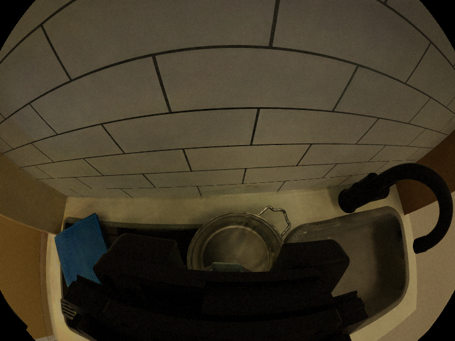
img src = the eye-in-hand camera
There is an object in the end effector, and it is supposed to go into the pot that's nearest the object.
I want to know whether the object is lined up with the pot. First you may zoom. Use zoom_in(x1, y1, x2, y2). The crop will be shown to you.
zoom_in(130, 111, 360, 341)
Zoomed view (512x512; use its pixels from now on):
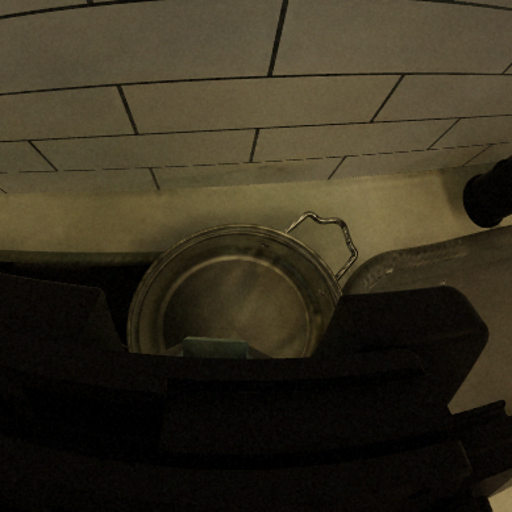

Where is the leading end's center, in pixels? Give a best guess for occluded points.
[214, 364]

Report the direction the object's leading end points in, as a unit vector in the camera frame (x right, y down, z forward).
[-0.01, 0.45, 0.90]

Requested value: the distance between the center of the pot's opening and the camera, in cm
18.0 cm

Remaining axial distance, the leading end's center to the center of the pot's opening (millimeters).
Hard to tell when looking along the axis: probably 0 to 17 mm. A side view would settle it.

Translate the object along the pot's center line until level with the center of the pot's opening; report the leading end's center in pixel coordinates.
[214, 362]

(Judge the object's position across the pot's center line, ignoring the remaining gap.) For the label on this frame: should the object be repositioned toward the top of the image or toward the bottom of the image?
Top

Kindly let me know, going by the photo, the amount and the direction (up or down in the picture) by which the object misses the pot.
Down, 14.2 mm

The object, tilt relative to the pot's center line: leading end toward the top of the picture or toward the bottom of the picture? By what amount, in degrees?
Unclear from this view: probably between 66° up and 9° down. A closer look or another angle would help.

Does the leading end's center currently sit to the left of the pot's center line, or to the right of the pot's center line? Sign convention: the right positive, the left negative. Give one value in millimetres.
-11.4

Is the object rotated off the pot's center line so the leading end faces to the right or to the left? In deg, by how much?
Hard to tell from this view: probably between 41° left and 34° right. I'd look again from closer, or from another side.
